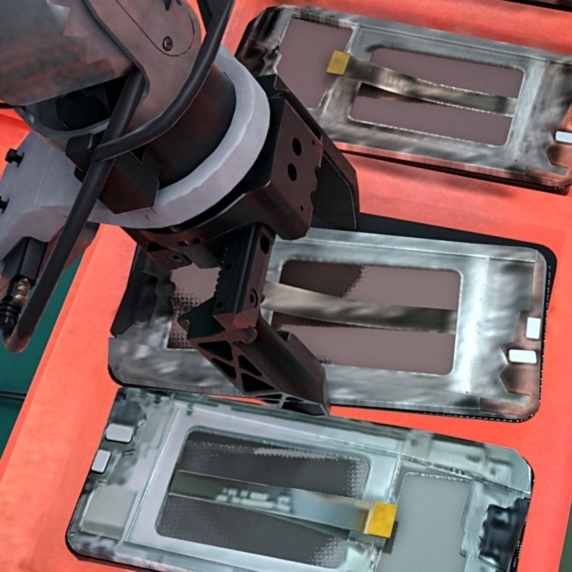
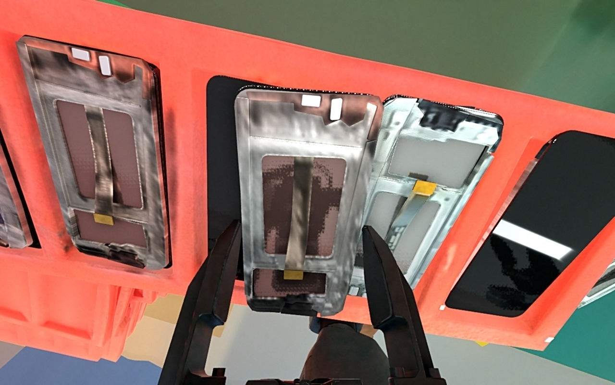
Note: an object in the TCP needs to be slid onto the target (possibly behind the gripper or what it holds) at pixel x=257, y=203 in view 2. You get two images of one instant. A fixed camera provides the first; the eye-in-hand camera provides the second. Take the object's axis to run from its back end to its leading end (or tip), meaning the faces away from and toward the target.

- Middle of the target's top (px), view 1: (346, 283)
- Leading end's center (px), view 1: (330, 318)
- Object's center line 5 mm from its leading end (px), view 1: (329, 311)
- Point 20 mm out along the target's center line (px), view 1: (345, 252)
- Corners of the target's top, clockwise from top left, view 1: (184, 179), (561, 246), (529, 399), (127, 320)
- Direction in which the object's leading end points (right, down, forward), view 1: [0.09, 0.53, 0.84]
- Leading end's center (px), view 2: (301, 226)
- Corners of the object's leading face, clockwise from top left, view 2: (232, 82), (388, 95), (341, 310), (247, 308)
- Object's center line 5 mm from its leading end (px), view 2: (301, 231)
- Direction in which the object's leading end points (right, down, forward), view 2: [-0.03, -0.45, 0.89]
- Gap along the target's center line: 23 mm
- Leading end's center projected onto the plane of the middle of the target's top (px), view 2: (303, 208)
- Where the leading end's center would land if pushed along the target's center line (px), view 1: (332, 353)
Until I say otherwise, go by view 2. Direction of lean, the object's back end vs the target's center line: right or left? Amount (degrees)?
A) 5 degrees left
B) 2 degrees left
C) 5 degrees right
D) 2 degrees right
C
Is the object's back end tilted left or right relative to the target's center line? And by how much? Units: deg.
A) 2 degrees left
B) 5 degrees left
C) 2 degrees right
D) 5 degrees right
D
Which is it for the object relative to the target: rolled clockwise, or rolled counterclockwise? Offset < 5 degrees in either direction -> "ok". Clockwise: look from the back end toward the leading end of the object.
Counterclockwise
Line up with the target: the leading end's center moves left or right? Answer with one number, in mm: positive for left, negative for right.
33
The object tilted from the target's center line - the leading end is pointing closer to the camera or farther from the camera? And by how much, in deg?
0 degrees
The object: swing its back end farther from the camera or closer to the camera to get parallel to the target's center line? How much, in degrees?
0 degrees
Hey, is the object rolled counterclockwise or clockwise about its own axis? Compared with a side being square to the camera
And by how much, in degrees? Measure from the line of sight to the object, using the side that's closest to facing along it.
Clockwise, 4 degrees
